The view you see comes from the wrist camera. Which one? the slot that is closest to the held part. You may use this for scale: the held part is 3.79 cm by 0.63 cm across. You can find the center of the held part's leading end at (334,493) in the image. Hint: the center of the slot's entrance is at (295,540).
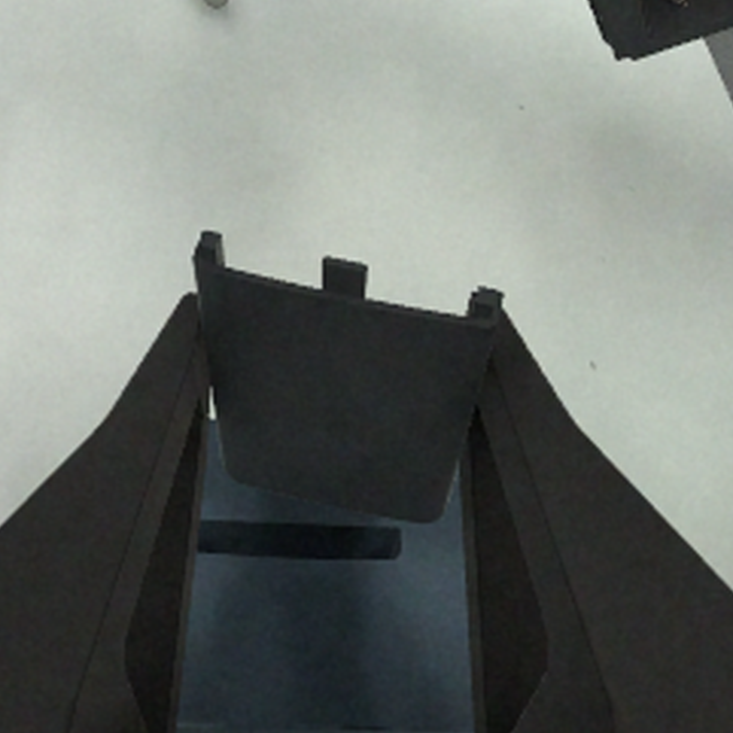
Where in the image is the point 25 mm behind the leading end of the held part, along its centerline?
(338,418)
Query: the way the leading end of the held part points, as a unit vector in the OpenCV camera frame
[-0.05, 0.51, 0.86]
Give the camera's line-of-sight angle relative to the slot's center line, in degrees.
25.1
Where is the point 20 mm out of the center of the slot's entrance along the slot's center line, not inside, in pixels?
(304,489)
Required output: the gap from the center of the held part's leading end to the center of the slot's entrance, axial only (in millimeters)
15
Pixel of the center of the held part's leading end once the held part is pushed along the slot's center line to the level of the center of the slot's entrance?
(325,532)
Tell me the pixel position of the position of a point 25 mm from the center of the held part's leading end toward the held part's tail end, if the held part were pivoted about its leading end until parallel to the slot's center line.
(351,415)
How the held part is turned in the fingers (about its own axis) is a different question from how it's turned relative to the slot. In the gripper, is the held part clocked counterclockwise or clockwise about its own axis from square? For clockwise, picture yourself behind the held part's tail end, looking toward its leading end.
Clockwise
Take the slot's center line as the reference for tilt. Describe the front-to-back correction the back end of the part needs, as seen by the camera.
Leaning away from the camera
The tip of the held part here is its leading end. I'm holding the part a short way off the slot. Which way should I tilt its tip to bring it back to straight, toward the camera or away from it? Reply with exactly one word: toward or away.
toward
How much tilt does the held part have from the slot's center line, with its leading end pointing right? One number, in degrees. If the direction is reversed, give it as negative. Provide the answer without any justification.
4.4
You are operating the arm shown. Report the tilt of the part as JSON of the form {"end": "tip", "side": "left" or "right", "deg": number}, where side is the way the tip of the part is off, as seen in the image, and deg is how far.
{"end": "tip", "side": "right", "deg": 4.4}
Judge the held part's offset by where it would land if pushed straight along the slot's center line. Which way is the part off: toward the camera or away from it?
Away from the camera, 3 mm.
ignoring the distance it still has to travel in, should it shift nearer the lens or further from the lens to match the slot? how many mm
nearer the lens, 3 mm
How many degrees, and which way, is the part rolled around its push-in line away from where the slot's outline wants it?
13.3° clockwise.
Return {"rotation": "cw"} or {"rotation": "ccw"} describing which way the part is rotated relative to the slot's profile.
{"rotation": "cw"}
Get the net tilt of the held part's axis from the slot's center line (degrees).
4.8
